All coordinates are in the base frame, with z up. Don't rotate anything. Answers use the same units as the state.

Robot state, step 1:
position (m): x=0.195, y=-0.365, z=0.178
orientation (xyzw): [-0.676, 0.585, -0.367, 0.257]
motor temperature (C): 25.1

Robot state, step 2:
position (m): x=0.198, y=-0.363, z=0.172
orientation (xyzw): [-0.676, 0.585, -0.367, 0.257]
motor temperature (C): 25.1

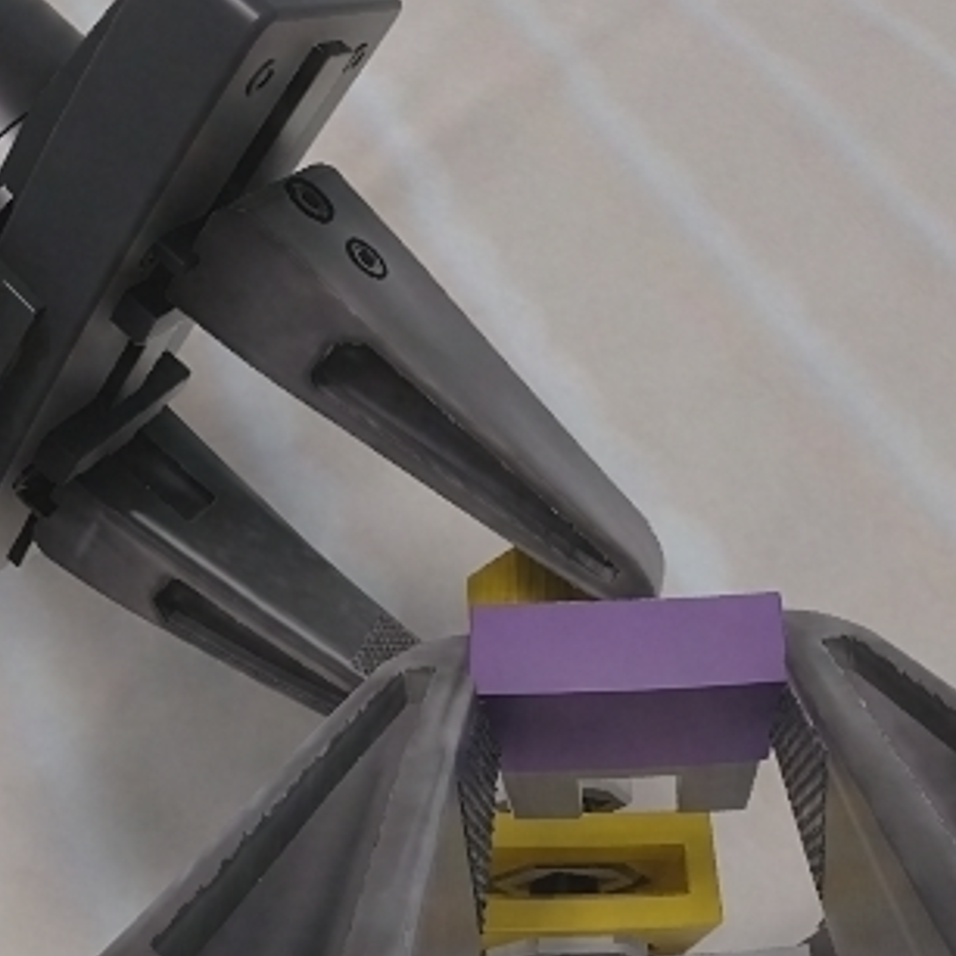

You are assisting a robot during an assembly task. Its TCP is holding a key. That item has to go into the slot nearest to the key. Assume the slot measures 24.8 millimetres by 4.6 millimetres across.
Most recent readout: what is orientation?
[-0.676, 0.585, -0.367, 0.257]
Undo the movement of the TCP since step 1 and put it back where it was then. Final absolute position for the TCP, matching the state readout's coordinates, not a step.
x=0.195, y=-0.365, z=0.178
